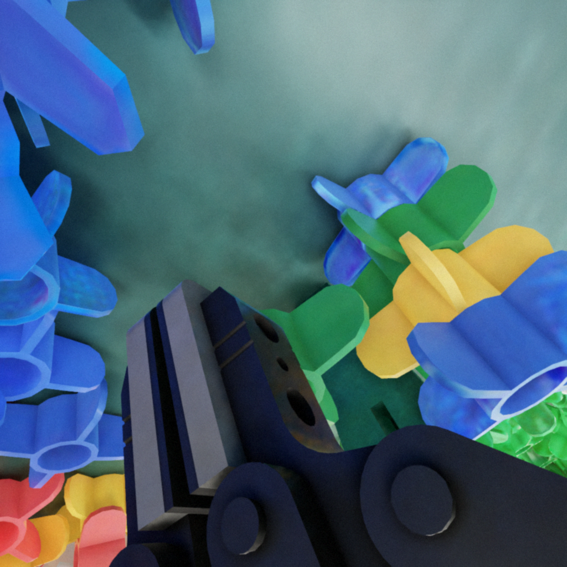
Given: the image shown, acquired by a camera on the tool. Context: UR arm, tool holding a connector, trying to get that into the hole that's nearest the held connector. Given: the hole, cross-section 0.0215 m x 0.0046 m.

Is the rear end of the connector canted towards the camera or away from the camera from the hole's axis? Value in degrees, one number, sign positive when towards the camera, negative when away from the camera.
-5
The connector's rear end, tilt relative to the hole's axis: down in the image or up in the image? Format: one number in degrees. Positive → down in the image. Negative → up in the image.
-3
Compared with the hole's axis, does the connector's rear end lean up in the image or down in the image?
Up
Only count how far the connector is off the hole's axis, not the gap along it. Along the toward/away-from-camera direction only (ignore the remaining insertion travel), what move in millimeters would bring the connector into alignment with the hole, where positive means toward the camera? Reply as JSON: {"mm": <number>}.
{"mm": 13.3}
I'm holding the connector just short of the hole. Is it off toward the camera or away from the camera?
It's off away from the camera.
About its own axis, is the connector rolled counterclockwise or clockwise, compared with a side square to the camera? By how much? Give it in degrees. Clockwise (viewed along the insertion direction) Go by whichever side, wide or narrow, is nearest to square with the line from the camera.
Clockwise, 31°
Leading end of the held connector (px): [330, 404]
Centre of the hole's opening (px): [394, 435]
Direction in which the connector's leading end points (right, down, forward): [0.60, 0.51, 0.62]
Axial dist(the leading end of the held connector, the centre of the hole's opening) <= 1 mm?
No
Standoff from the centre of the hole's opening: 17.8 mm
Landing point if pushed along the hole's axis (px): [356, 416]
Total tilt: 6°
